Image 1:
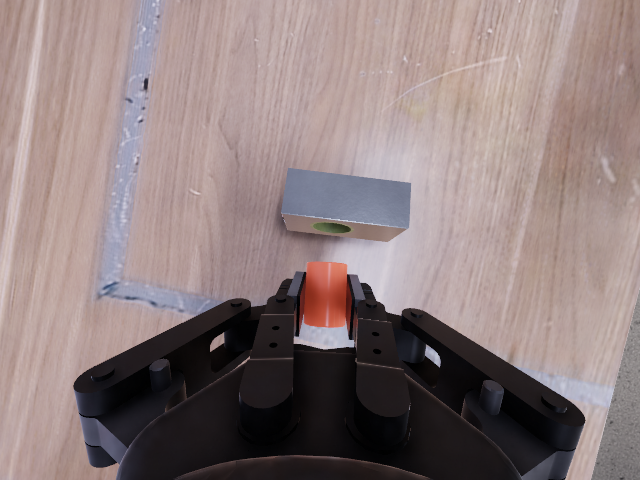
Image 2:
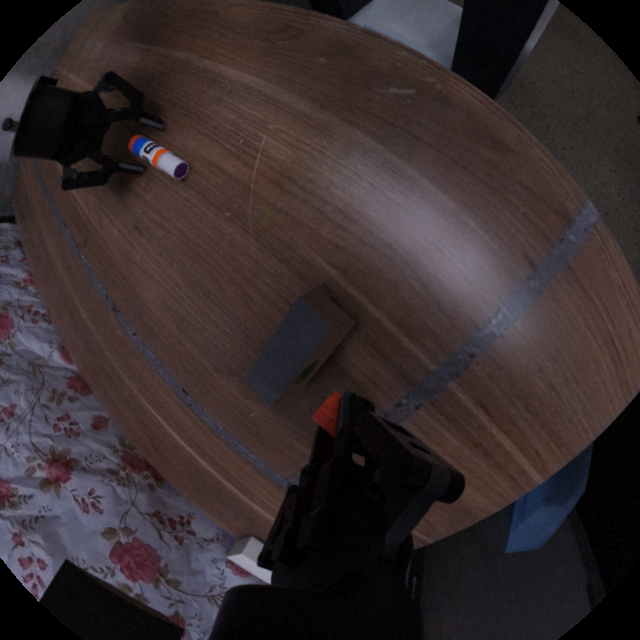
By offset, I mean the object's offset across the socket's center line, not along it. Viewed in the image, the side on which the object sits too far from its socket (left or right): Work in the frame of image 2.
Left
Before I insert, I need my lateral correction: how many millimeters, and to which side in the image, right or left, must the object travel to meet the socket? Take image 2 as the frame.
8 mm, right
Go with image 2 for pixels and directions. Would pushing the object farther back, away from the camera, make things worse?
No
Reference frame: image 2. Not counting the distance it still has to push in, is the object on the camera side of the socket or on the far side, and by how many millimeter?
On the camera side, 11 mm.
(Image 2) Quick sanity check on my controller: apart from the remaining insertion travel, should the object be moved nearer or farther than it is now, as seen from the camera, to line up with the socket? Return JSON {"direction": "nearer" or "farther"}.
{"direction": "farther"}
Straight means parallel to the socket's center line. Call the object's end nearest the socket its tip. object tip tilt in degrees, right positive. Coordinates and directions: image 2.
-4
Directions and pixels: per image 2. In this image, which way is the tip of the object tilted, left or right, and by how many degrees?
Left, 4 degrees
